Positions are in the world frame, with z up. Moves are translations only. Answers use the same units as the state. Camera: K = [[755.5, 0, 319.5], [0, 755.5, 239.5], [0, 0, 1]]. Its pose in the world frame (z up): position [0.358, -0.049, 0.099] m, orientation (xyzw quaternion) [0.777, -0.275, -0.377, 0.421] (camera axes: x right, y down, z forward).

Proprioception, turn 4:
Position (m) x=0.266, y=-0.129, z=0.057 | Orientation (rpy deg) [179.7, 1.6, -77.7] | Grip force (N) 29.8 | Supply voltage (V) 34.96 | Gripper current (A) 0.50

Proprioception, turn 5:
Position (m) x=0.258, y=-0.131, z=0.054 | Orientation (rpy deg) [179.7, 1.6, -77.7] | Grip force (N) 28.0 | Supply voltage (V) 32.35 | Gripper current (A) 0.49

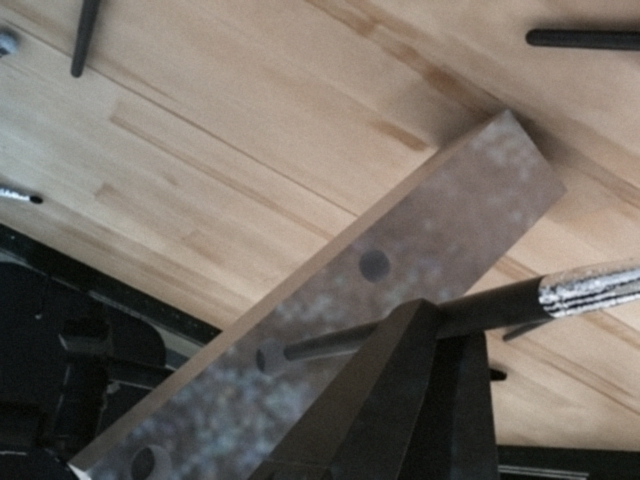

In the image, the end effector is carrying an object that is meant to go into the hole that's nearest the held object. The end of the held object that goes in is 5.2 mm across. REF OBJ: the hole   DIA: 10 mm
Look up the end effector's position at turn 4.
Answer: x=0.266, y=-0.129, z=0.057
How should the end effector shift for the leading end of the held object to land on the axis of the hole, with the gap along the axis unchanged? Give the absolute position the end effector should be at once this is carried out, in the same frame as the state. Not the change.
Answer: x=0.257, y=-0.128, z=0.057
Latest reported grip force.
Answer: 28.0 N
